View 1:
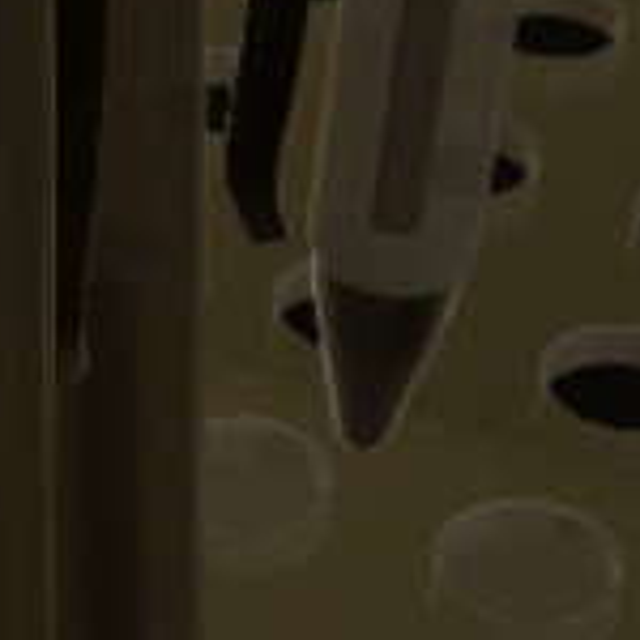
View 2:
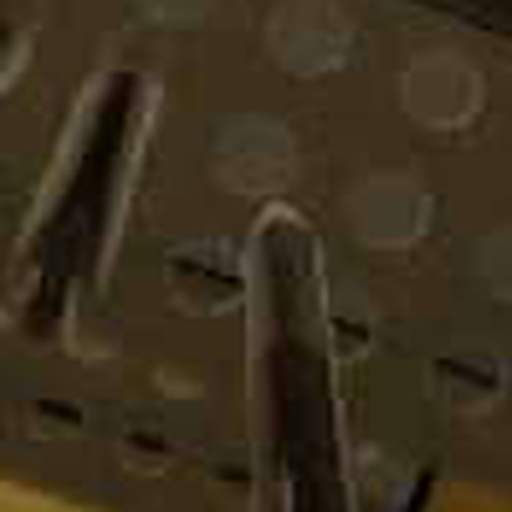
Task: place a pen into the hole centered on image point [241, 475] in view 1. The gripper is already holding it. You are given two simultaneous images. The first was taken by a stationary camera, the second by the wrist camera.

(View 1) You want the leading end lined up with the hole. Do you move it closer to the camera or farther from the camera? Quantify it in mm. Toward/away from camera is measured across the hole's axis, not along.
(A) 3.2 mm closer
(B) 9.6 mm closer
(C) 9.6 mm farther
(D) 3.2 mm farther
A

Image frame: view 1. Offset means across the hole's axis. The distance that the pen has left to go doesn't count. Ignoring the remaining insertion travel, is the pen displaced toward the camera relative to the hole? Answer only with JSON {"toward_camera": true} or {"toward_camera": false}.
{"toward_camera": false}

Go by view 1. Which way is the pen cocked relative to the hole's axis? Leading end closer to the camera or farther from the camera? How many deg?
0°

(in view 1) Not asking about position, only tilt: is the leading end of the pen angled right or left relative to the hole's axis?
left

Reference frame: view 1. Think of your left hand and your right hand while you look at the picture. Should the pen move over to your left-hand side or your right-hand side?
It should move over to the left-hand side.

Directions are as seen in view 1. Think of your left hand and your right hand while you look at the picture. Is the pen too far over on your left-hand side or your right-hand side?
It's too far over on the right-hand side.

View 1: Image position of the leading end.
(361, 439)

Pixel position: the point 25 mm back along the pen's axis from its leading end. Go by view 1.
(412, 112)

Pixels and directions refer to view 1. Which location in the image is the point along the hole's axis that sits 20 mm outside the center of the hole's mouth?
(250, 215)

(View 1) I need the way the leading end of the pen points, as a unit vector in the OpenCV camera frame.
[-0.05, 0.77, 0.64]

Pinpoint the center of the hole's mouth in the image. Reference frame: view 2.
(257, 159)

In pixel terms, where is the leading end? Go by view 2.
(278, 212)

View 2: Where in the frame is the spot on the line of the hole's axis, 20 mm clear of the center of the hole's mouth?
(262, 200)

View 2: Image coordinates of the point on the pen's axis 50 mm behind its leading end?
(291, 366)

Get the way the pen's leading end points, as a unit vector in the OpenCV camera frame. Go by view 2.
[-0.04, -0.22, 0.97]

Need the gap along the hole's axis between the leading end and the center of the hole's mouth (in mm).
0.9 mm

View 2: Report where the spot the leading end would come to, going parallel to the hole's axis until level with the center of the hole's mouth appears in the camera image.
(277, 211)

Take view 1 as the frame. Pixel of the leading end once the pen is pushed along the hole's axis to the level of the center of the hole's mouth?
(361, 450)

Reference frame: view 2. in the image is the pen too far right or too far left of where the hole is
too far right

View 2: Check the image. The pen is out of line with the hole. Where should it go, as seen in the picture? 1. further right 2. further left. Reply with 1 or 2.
2

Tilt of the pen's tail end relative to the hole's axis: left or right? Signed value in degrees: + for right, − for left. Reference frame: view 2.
-1
